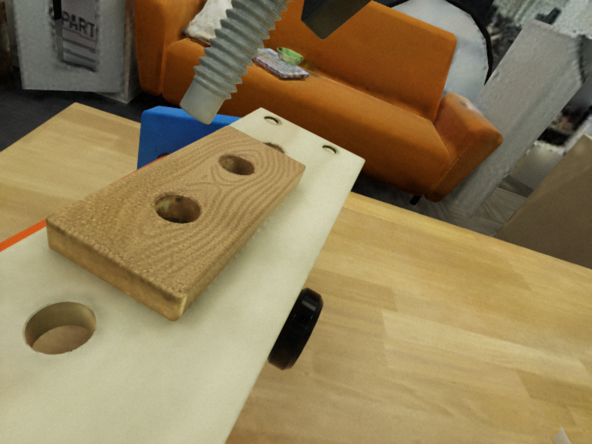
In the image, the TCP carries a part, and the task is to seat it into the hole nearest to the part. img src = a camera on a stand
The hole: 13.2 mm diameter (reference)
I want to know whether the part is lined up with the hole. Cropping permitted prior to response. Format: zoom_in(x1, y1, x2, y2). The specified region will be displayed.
zoom_in(20, 0, 340, 320)
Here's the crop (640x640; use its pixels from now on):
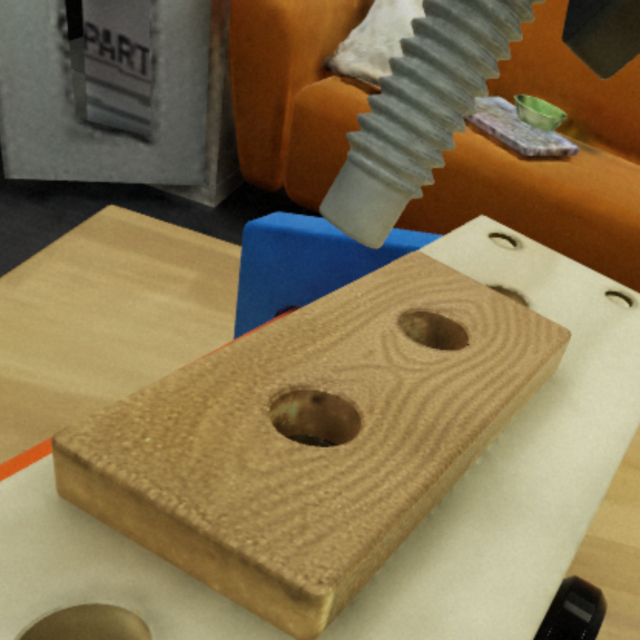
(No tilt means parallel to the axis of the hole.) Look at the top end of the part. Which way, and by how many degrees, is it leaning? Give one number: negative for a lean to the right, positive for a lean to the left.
-19.0°
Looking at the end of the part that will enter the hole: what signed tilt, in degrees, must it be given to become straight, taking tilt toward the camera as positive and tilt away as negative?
-16.8°
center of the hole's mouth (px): (316, 414)
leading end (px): (348, 231)
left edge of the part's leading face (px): (316, 211)
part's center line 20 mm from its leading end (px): (434, 86)
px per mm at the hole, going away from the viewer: 4.3
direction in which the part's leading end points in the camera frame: [-0.57, 0.79, 0.22]
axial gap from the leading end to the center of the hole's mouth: 30 mm
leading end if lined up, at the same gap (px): (350, 233)
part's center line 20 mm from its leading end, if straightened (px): (379, 61)
